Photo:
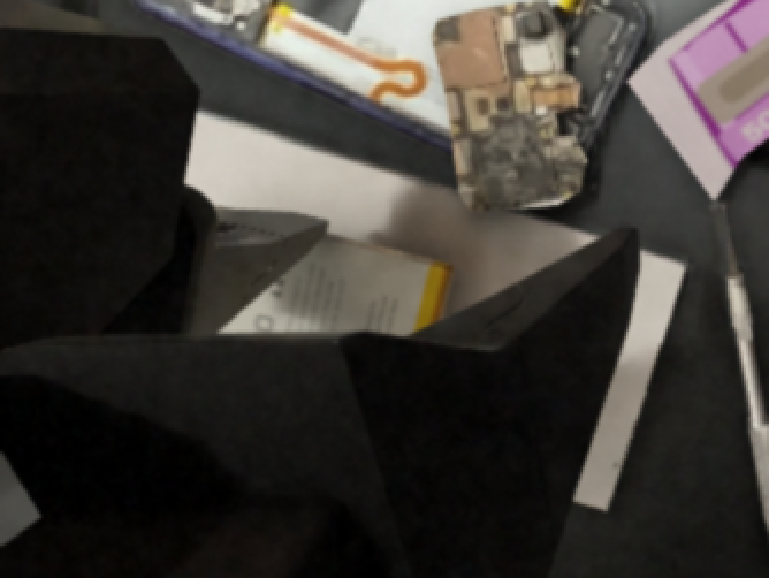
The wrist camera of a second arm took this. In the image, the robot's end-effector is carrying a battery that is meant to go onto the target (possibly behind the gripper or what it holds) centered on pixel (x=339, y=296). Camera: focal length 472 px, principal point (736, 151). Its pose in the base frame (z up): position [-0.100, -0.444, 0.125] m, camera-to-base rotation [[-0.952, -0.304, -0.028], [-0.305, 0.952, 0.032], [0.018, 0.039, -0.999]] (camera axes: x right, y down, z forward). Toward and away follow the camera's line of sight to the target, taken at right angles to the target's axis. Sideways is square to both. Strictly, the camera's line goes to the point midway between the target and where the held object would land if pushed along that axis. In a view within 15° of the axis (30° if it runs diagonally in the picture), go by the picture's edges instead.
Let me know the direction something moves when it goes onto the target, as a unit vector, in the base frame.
[0.00, 0.00, -1.00]

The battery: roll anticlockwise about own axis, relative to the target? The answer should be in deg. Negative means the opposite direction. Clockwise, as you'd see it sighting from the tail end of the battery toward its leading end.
0

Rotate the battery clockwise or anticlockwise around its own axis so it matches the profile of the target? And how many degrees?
0°

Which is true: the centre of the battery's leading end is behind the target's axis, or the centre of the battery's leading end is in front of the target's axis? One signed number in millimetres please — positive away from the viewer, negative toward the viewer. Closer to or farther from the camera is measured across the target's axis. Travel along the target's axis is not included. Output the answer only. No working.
0.8

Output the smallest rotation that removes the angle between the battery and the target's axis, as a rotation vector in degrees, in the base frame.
[5, 5, 0]

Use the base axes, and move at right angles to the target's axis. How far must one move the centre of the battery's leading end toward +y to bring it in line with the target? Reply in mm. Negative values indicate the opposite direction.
-1.1

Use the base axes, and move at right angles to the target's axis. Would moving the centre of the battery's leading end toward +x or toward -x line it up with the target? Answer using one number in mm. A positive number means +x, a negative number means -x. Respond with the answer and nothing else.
-0.2

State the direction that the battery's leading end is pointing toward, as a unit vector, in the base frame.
[0.09, -0.09, -0.99]

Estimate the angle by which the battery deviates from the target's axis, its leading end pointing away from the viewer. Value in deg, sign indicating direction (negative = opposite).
0
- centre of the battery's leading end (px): (283, 322)
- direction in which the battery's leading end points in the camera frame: [-0.07, -0.15, 0.99]
